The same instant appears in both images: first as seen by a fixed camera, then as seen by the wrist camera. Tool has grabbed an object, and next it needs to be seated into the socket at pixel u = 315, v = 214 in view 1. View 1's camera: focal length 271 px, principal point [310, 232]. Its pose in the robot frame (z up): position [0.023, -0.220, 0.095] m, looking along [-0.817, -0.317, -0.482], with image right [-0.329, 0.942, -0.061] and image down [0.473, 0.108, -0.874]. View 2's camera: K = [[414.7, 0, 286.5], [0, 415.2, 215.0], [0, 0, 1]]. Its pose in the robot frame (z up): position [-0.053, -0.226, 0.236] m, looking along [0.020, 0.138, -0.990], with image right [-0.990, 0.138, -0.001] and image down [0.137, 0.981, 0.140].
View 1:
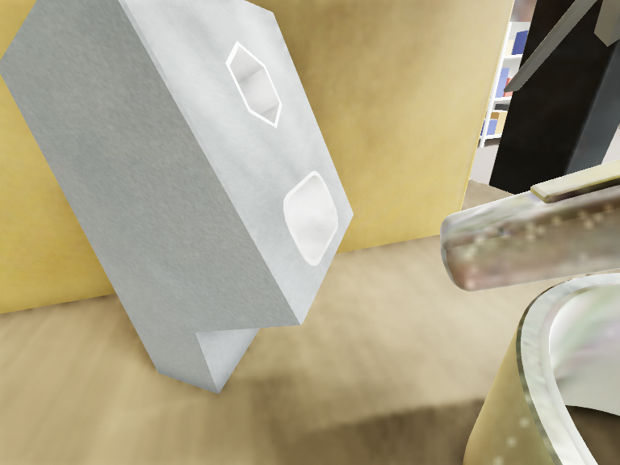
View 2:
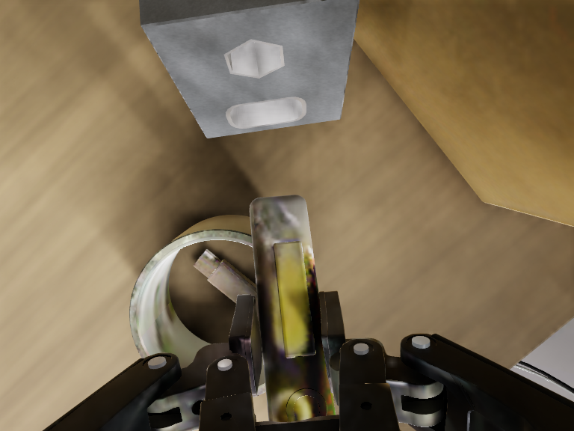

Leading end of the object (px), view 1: [443, 253]
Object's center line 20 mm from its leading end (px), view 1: [535, 231]
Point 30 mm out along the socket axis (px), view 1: [419, 184]
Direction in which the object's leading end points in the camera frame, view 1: [-0.81, 0.29, 0.50]
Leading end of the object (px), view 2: [276, 198]
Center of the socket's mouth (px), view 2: [266, 113]
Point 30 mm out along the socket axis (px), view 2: [275, 182]
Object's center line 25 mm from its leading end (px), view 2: [283, 253]
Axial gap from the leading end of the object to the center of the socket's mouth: 31 mm
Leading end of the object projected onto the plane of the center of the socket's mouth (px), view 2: [268, 134]
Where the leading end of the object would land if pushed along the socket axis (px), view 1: [339, 270]

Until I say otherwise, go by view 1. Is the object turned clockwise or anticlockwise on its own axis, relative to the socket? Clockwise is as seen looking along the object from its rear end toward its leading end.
Clockwise

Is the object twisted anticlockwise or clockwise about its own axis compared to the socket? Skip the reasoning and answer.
Clockwise

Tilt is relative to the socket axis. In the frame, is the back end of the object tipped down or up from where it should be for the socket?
up

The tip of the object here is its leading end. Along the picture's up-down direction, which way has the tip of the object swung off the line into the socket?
Downward

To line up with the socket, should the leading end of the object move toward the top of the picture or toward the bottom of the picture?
Up

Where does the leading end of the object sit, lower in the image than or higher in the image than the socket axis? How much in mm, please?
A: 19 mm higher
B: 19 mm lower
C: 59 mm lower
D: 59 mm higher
B

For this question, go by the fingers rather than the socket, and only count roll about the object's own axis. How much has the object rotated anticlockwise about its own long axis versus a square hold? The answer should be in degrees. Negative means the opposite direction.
-8

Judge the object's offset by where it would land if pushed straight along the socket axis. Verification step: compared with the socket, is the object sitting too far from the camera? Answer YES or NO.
YES

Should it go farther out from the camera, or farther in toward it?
Farther in toward the camera, 8 mm.

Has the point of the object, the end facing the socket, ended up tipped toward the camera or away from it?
Away from it

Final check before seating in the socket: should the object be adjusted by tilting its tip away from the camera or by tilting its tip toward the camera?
It should be adjusted by tilting its tip 3° toward the camera.
